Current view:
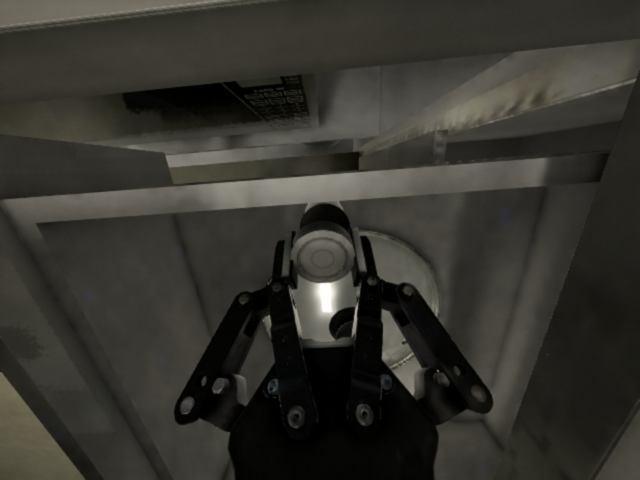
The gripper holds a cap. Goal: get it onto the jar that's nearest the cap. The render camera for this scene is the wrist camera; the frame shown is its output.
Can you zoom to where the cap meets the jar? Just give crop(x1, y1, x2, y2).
crop(270, 180, 390, 300)
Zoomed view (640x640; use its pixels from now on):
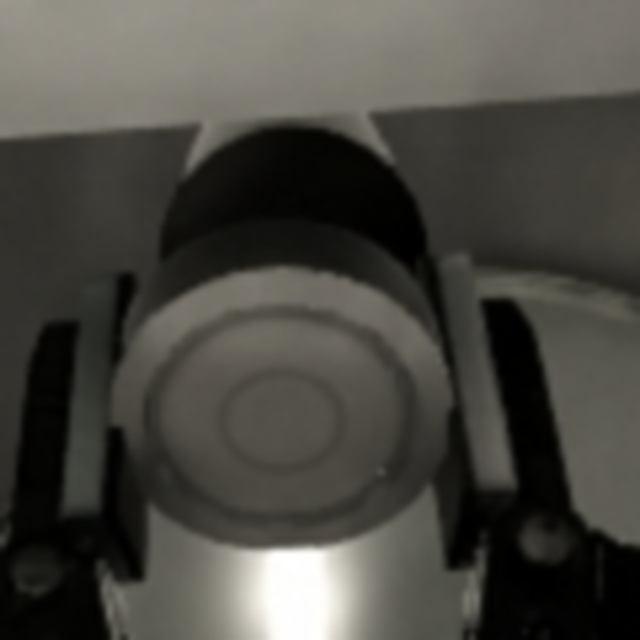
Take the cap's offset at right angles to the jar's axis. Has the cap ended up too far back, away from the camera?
Yes
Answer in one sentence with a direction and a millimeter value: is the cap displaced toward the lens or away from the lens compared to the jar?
It is displaced 5.6 mm away from the lens.
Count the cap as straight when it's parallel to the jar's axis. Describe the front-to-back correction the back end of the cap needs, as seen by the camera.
Leaning toward the camera
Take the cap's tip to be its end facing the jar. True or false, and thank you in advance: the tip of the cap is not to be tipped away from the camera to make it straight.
False
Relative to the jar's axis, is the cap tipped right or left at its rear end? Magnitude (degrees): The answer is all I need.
0°
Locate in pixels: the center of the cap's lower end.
[280, 363]
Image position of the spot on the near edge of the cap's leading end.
[275, 218]
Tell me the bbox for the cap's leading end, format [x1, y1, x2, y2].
[120, 218, 439, 487]
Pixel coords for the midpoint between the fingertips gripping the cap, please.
[276, 287]
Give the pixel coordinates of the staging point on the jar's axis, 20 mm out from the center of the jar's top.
[295, 302]
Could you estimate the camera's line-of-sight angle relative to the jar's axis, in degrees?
16°
